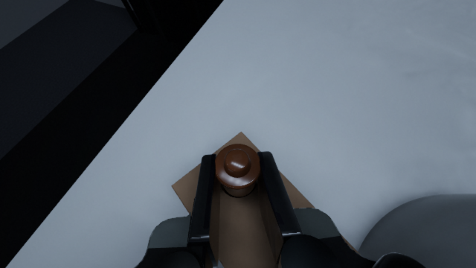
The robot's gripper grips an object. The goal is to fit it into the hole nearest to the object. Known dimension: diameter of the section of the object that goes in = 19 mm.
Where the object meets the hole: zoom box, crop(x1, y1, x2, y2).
crop(190, 120, 290, 220)
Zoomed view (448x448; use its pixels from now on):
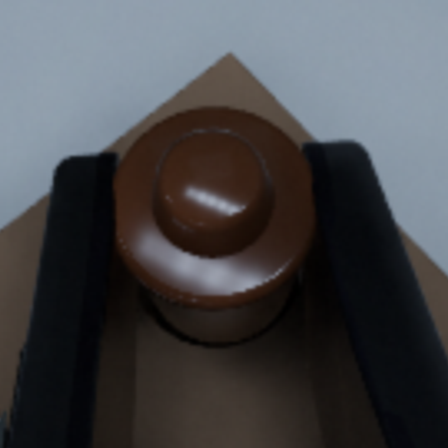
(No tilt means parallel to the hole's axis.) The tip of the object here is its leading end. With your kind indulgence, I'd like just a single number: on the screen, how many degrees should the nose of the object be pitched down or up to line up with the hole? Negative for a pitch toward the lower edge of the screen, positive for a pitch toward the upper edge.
+3°
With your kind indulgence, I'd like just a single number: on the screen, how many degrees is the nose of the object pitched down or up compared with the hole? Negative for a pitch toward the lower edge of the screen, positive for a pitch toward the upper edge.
-3°
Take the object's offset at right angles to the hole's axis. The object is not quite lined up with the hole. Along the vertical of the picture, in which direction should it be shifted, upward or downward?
Upward
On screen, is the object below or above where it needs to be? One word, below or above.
below
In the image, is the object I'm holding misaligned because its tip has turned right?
No
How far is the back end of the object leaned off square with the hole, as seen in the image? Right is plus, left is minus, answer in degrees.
2°
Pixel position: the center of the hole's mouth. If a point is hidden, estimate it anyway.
(216, 256)
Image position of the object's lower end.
(220, 268)
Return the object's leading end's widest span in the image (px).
145
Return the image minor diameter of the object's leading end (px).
143
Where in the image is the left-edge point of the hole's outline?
(130, 257)
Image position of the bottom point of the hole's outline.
(216, 347)
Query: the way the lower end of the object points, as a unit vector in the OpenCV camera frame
[0.03, 0.49, 0.87]
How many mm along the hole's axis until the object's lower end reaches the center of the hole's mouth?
Can't tell exactly when looking along the axis: roughly 0 to 9 mm. A look from the side would help.
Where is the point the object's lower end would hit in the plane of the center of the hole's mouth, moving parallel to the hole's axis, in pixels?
(221, 271)
